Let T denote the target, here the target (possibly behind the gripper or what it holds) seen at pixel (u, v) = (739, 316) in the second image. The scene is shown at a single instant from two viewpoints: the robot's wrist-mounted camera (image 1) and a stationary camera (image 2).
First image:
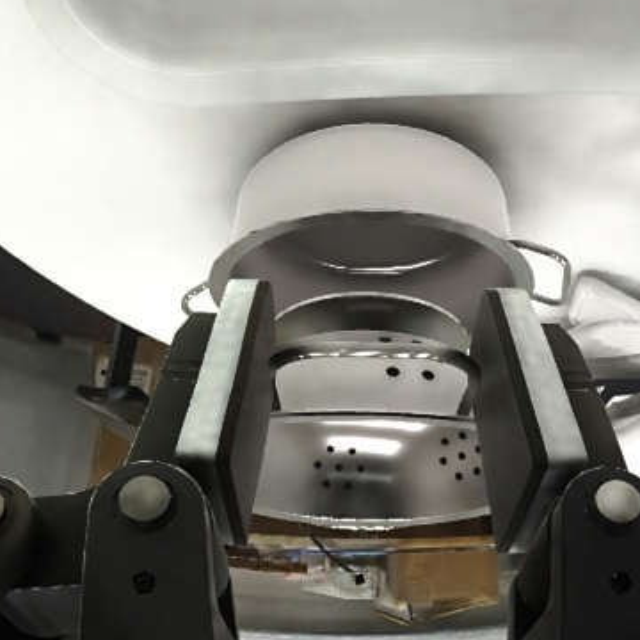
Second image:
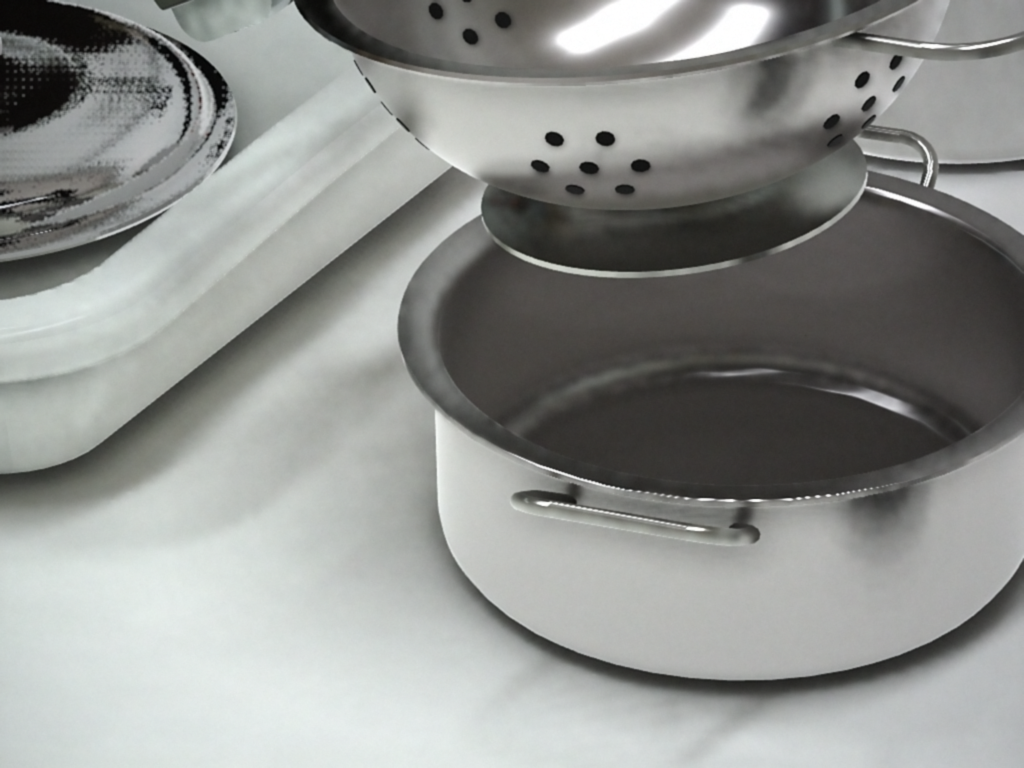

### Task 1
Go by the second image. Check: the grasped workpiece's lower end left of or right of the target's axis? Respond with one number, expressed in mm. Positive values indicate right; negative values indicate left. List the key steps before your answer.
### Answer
Leading end at (673, 190), target at (739, 316)
Gap along the axis ≈ 18.7 mm
Pushed straight in, it lands at (673, 302)
Its miss has a component of 65.8 px left
Scale that way ≈ 6.79 px/mm
Offset = 65.8 / 6.79 = 9.7 mm
Final answer: -9.7
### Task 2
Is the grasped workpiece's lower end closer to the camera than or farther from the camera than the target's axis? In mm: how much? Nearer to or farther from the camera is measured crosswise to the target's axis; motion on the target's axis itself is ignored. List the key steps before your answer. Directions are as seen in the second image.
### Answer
The second image: leading end at (673, 190), target at (739, 316)
The first image: leading end at (366, 348), target at (371, 304)
Let g be the gap along the axis, d the offset away from the second image's camera, and s the offset to the right in the second image
s ≈ -9.7 mm
In the second image it looks 18.2 mm out along the axis: 0.86 g + 0.5 d = 18.2
In the first image it looks -1.2 mm across the axis (right is positive): 0.87 d + 0.5 s = -1.2
Solving: g = 18.7 mm, d = 4.2 mm
Final answer: 4.2 mm farther
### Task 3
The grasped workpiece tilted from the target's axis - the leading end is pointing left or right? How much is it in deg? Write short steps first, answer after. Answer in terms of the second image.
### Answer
Leading end at (673, 190)
20 mm back along its center line: (659, 64)
If it were straight, that would be at (674, 67)
The difference has a component of 15.4 px left
At about 6.99 px/mm, that's 15.4 / 6.99 = 2.2 mm
Its back end leans asin(2.2 / 20) = 6° that way, so its leading end points right
Final answer: 6° right
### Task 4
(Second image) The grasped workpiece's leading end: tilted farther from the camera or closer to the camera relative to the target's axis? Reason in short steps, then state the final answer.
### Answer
Leading end at (673, 190)
20 mm back along its center line: (659, 64)
If it were straight, that would be at (674, 67)
The difference has a component of 3.8 px farther from the camera
At about 3.16 px/mm, that's 3.8 / 3.16 = 1.2 mm
Its back end leans asin(1.2 / 20) = 3° that way, so its leading end points closer to the camera
Final answer: Closer
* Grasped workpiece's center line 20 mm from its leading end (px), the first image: (365, 414)
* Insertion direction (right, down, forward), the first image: [0.02, -0.82, 0.57]
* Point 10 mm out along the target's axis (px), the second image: (739, 257)
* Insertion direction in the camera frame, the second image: [0.02, 0.86, 0.52]
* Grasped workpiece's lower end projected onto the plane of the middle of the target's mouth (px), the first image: (367, 288)
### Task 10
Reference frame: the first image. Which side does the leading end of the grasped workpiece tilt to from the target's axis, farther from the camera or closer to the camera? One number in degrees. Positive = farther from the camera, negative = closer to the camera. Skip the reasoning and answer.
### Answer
7
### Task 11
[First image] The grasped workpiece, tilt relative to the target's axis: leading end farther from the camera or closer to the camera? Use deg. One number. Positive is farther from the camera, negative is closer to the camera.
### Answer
7
